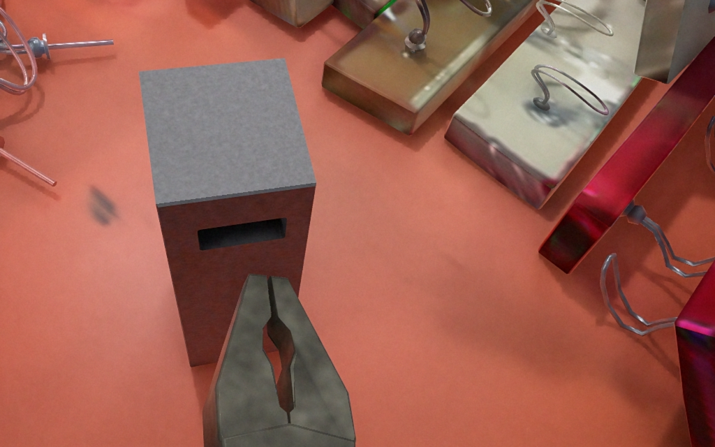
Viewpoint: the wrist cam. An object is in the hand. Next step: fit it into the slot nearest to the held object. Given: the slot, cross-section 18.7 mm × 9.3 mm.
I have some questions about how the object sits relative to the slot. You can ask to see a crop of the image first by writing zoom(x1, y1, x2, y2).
zoom(80, 97, 430, 447)
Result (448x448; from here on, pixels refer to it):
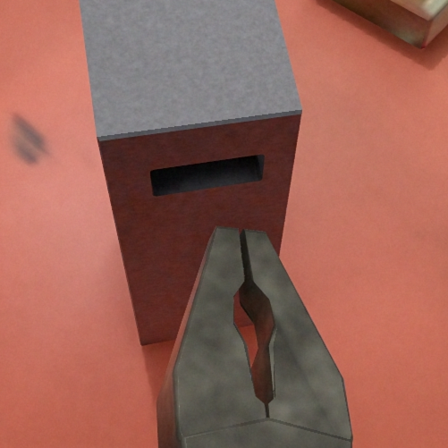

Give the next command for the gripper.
Tilt the object's back end 5° to the right and 11° further from the camera, pivoting on its leading end. Roll it 18° anticlockwise, as seen from its back end. Move the object 2.7 mm to the left and 1.6 mm further from the camera. Then push it straight in.

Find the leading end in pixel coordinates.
(236, 235)

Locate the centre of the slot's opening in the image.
(208, 175)

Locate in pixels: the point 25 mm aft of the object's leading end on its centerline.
(250, 378)

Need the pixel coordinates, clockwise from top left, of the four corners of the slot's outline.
(149, 170), (264, 153), (262, 180), (152, 196)

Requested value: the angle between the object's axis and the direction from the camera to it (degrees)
55°

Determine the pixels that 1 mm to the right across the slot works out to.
6.1

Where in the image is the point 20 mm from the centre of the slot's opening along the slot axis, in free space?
(229, 286)

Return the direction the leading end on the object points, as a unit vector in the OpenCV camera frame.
[-0.16, -0.76, 0.63]

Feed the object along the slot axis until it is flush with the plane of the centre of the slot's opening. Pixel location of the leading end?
(223, 167)

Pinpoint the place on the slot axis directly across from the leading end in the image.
(221, 243)
